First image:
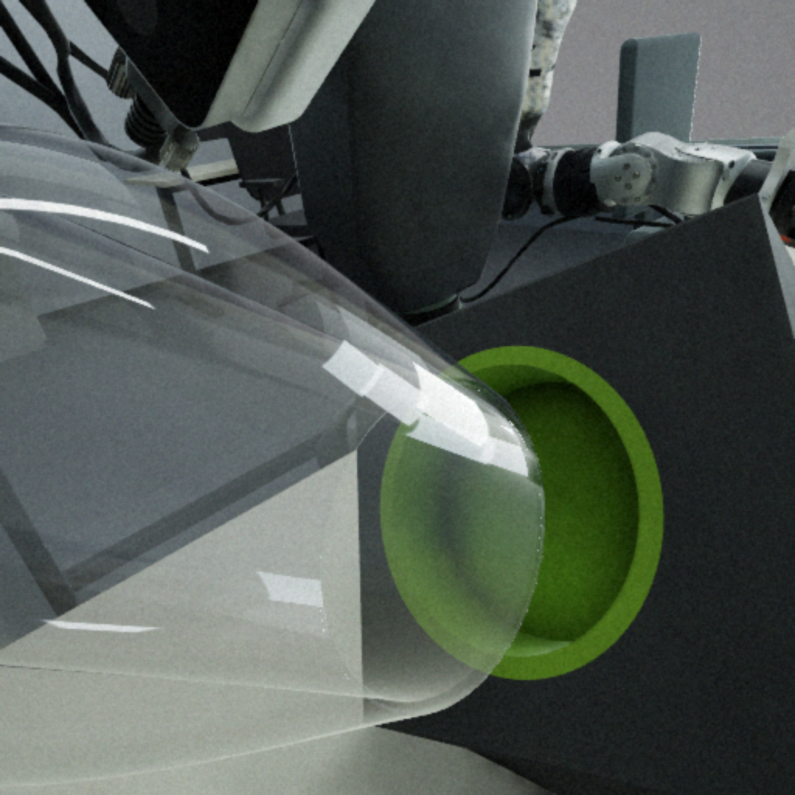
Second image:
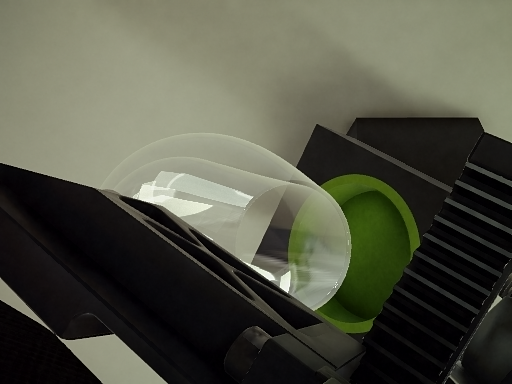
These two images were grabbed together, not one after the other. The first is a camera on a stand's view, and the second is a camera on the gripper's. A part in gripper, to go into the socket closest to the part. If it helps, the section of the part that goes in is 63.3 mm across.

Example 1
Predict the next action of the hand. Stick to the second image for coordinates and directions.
Tilt the part's tail end 13° away from the viewer, pivoting on its leading end. Shift the part 7.0 mm toward the viewer. Then slide it straight in.
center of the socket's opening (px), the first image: (494, 502)
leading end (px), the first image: (411, 529)
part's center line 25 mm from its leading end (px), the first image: (290, 498)
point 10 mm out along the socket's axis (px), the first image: (468, 501)
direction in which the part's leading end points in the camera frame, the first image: [0.75, 0.33, 0.57]
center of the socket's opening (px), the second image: (346, 251)
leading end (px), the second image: (288, 246)
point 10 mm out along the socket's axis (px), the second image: (333, 250)
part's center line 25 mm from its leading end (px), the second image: (256, 242)
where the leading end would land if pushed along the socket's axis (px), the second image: (334, 251)
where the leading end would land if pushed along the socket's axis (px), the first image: (510, 529)
